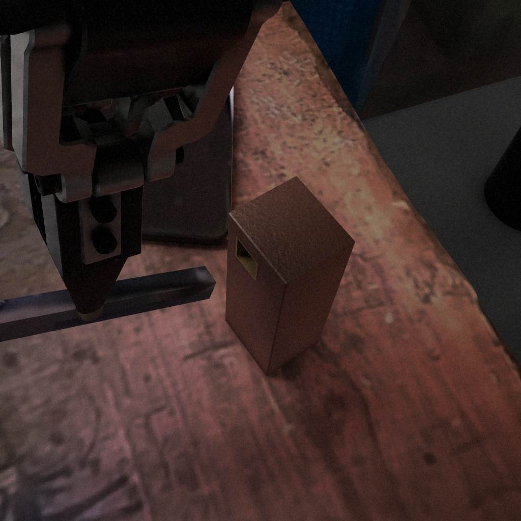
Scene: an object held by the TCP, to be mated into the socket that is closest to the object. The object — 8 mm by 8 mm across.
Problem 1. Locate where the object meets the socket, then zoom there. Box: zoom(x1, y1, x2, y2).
zoom(100, 190, 300, 390)
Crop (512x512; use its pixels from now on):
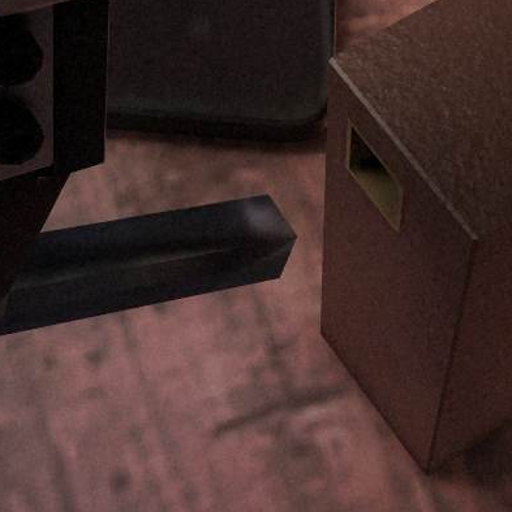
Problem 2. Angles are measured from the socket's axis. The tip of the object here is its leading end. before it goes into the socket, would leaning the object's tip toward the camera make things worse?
no
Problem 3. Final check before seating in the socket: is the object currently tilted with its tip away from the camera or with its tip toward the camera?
It is tilted with its tip 19° away from the camera.
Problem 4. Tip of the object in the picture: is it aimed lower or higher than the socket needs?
lower
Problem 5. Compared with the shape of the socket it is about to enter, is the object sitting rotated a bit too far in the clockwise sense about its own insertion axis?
No
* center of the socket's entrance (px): (373, 177)
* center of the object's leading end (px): (274, 236)
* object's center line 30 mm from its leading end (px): (66, 275)
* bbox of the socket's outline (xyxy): [349, 125, 399, 226]
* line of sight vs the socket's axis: 72°
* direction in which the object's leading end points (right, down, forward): [0.79, -0.14, 0.60]
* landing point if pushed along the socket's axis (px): (374, 178)
